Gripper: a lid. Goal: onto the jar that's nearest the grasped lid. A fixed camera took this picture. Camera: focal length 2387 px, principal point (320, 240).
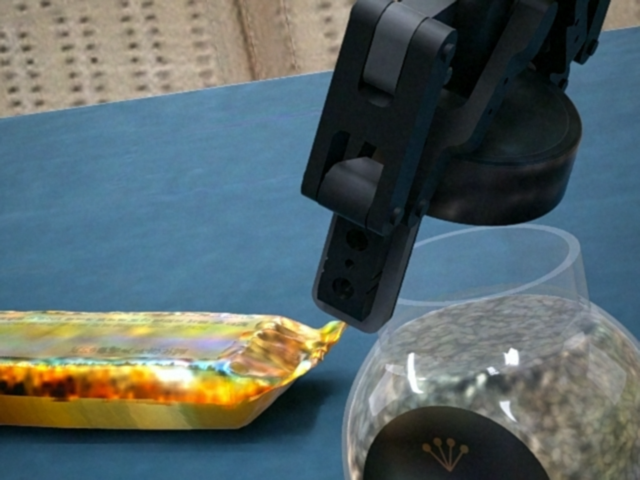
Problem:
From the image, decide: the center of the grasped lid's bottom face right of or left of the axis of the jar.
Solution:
left
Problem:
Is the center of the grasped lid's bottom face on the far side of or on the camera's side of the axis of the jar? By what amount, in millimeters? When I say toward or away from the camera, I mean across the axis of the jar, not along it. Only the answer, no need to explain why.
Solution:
camera's side, 0.1 mm
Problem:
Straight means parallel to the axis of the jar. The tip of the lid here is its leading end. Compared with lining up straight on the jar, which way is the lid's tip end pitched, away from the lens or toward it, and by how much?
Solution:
Away from the lens, 15.6°
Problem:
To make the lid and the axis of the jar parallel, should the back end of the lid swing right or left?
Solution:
left
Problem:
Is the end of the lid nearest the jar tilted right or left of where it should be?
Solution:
left
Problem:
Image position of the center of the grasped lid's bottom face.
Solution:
(451, 159)
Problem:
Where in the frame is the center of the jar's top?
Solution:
(473, 263)
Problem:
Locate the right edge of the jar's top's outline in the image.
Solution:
(580, 243)
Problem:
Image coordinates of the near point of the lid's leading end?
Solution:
(450, 223)
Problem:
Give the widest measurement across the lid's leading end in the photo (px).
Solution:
236 px
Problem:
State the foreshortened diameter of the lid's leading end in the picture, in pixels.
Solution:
119 px
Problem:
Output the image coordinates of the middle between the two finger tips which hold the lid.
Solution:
(413, 262)
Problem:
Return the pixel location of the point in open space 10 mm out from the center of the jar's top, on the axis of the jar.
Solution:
(467, 230)
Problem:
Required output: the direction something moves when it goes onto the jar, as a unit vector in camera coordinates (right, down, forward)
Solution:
[0.19, 0.93, 0.32]
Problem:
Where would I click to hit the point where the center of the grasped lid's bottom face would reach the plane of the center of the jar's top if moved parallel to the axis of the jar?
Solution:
(470, 264)
